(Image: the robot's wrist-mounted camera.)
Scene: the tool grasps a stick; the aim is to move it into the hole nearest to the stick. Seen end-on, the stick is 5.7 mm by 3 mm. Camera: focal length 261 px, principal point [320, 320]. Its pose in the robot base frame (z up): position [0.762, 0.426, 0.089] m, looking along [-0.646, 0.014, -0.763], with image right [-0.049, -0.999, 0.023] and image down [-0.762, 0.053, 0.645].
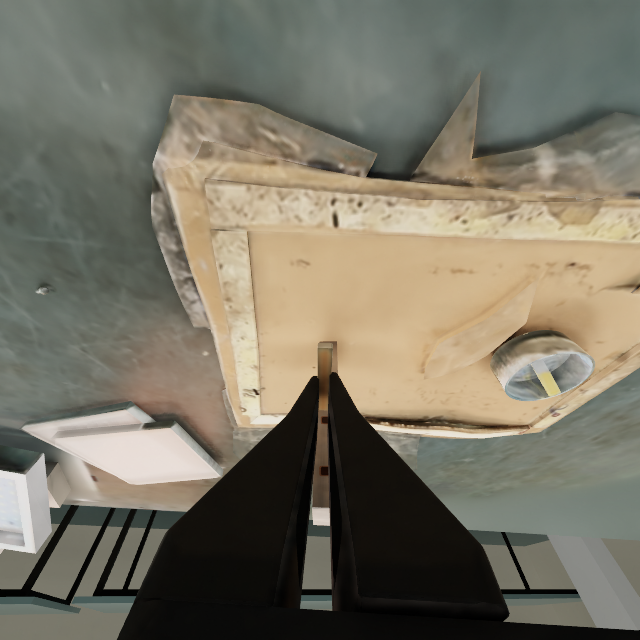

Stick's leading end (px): [323, 407]
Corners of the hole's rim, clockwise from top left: [322, 416], [333, 417], [333, 423], [321, 423]
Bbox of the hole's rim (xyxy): [321, 416, 333, 423]
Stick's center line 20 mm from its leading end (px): [324, 383]
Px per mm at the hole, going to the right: 1.9
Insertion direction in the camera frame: [0.00, 0.76, 0.65]
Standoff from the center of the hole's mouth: 19.6 mm
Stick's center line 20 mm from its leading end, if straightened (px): [323, 382]
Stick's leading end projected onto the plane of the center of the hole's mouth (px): [323, 428]
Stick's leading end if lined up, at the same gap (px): [328, 399]
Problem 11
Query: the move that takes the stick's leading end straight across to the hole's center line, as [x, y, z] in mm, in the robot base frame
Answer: [-0.1, -2.8, -4.5]
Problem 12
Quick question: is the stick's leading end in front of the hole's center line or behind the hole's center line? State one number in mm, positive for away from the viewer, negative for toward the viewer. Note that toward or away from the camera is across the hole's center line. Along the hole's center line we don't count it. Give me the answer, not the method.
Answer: -4.7
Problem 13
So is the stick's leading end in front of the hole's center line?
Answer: Yes
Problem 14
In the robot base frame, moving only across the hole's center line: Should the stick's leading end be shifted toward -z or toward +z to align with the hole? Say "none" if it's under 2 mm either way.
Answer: -z
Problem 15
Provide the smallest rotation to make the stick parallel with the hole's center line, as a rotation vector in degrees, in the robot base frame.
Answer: [0, 1, 1]
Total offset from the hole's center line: 5.3 mm
